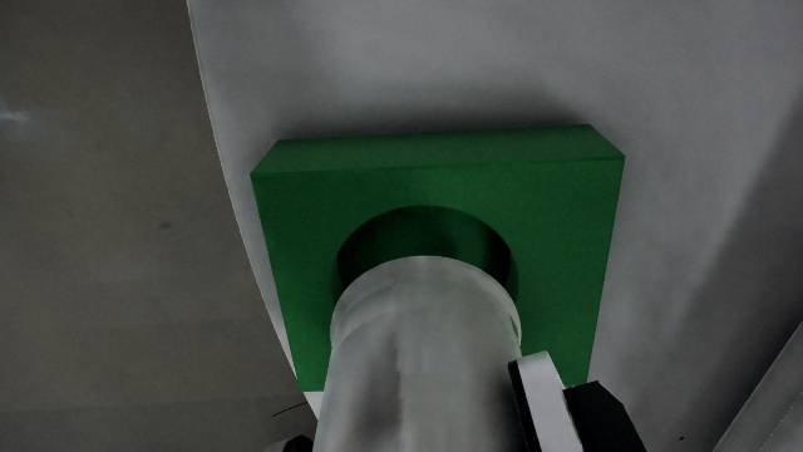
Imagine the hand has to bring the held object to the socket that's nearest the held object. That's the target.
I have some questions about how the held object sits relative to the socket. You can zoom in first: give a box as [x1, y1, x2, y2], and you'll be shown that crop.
[220, 12, 660, 452]
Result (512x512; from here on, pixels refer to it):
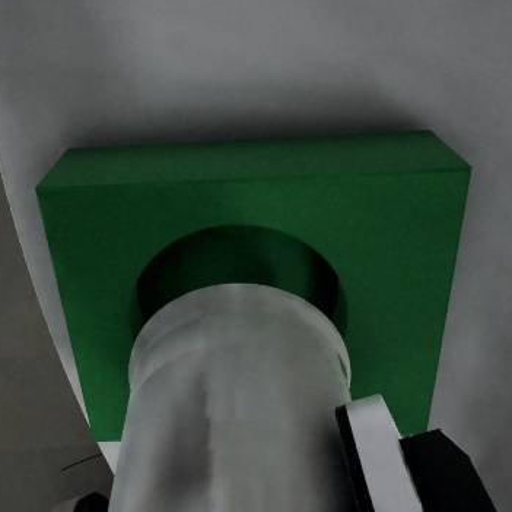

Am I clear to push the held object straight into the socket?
No. Move the held object 6 mm nearer to the camera. Then slide it straight in.
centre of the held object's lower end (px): (238, 372)
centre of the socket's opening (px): (237, 322)
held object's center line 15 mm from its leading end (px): (239, 429)
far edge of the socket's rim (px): (239, 404)
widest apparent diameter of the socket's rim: 219 px
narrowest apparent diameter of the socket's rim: 179 px
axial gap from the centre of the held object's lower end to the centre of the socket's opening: 8 mm
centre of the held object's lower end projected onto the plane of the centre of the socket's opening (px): (238, 346)
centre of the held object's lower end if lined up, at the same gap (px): (238, 347)
